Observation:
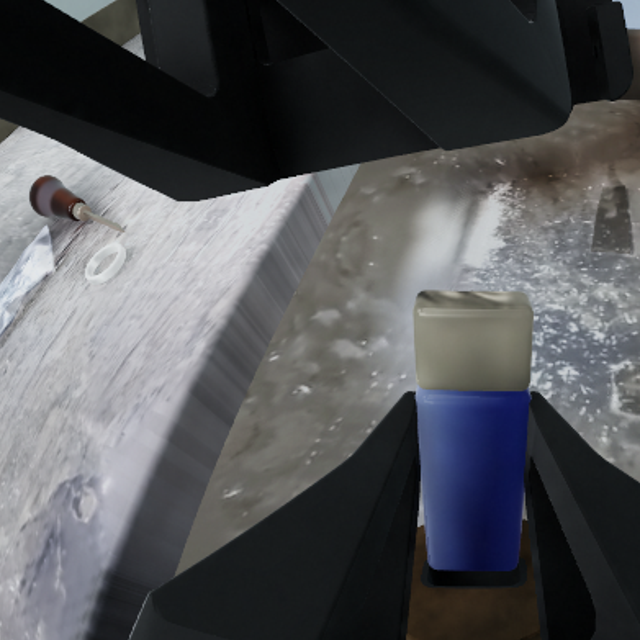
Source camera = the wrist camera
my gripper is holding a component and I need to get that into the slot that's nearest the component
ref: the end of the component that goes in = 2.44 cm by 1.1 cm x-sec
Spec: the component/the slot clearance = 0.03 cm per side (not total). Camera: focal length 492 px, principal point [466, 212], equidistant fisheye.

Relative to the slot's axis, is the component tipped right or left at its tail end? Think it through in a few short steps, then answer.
Leading end at [472, 560]
50 mm back along its center line: [476, 421]
If it were straight, that would be at [458, 405]
The difference has a component of 15.9 px right
At about 4.45 px/mm, that's 15.9 / 4.45 = 3.6 mm
Its tail end leans asin(3.6 / 50) = 4° that way, so its leading end points left
Answer: right
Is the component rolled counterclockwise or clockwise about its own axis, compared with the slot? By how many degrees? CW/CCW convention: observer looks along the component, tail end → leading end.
3° counterclockwise
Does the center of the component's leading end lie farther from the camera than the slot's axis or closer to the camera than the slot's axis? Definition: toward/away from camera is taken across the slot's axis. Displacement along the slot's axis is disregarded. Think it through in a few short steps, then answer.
Leading end at [472, 560], slot at [473, 572]
Gap along the axis ≈ 1.9 mm
Pushed straight in, it lands at [473, 565]
Its miss has a component of 7.2 px farther from the camera
Scale that way ≈ 2.35 px/mm
Offset = 7.2 / 2.35 = 3.1 mm
Answer: farther
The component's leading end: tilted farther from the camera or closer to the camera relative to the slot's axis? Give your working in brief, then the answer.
If it were straight, the component would be seen about 47° from end-on
It's seen about 38° from end-on
Its tail end leans 47 - 38 = 9° closer to the camera, so its leading end points farther from the camera
Answer: farther
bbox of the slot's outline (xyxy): [427, 557, 520, 586]
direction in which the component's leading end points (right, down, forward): [-0.01, 0.98, 0.20]
